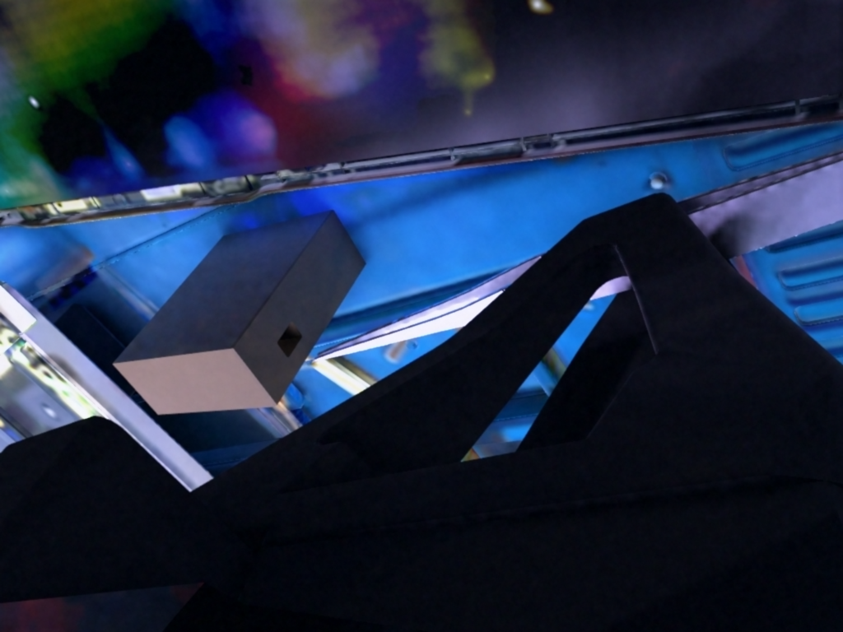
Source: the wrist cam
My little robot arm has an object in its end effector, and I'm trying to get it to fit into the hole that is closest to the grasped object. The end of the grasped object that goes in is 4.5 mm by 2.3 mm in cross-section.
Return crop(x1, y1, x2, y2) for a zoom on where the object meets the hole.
crop(230, 260, 440, 470)
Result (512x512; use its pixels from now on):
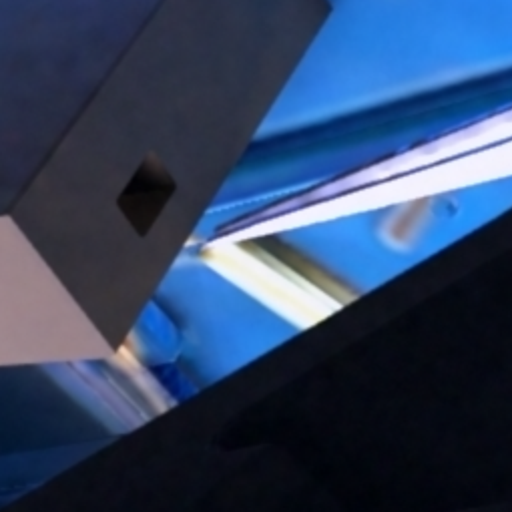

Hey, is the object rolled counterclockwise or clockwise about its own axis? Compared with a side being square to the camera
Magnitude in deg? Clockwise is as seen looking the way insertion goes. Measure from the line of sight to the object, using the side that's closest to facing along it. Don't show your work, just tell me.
Counterclockwise, 30 degrees

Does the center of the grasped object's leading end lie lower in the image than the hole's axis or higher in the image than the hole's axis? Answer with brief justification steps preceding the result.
Leading end at (213,236), hole at (147,193)
Gap along the axis ≈ 0.4 mm
Pushed straight in, it lands at (209,236)
Its miss has a component of 49.7 px down in the image
Scale that way ≈ 12.25 px/mm
Offset = 49.7 / 12.25 = 4.1 mm
Answer: Lower

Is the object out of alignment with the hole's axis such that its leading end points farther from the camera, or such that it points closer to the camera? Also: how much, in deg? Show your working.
If it were straight, the object would be seen about 49° from end-on
It's seen about 47° from end-on
Its rear end leans 49 - 47 = 2° closer to the camera, so its leading end points farther from the camera
Answer: Farther, 2 degrees

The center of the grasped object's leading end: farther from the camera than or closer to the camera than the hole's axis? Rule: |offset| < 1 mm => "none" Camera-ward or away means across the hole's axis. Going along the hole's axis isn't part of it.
Farther

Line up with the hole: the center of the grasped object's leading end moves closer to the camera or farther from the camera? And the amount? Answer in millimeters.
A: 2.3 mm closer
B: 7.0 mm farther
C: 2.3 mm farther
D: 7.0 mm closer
D

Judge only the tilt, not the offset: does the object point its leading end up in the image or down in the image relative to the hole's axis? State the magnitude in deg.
Down, 9 degrees

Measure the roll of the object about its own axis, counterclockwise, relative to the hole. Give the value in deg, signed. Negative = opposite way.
-2

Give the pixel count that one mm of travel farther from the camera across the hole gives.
8.5

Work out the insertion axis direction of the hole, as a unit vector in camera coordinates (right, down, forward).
[-0.83, 0.11, 0.54]

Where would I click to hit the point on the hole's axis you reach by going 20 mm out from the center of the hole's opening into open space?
(346,168)

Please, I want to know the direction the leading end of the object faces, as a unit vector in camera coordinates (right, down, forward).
[-0.78, 0.26, 0.57]
